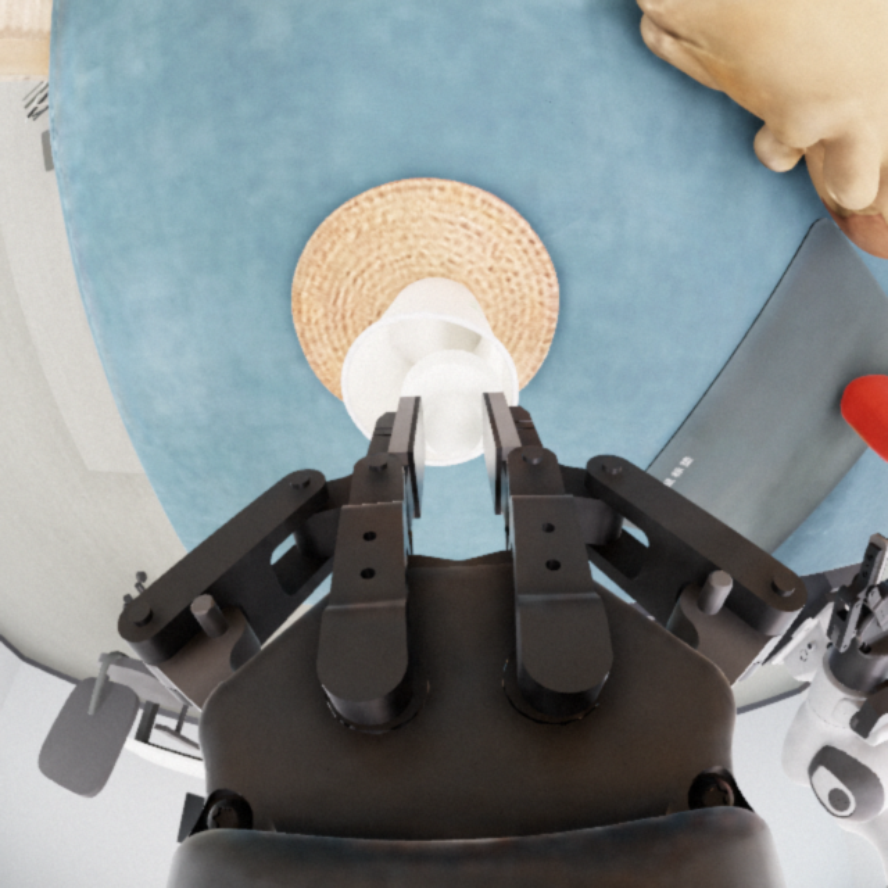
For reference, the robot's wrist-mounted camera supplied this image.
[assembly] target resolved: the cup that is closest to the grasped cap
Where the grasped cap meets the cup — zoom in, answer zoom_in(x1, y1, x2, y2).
zoom_in(260, 230, 650, 620)
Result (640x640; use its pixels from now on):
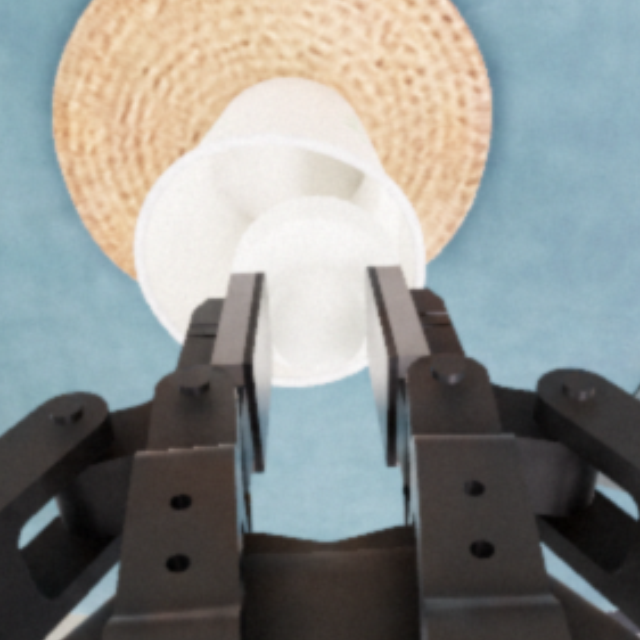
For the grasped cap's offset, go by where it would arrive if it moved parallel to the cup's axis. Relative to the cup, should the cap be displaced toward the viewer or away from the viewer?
Away from the viewer
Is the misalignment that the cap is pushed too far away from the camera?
No
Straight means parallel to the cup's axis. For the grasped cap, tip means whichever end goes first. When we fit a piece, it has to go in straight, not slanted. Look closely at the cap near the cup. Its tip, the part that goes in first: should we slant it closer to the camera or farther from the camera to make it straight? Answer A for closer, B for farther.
A
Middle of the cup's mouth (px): [277, 274]
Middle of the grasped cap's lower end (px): [315, 273]
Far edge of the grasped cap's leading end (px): [313, 346]
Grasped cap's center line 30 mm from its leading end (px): [319, 337]
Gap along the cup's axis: 8.5 mm
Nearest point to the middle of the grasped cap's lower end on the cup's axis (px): [276, 292]
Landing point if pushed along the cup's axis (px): [315, 256]
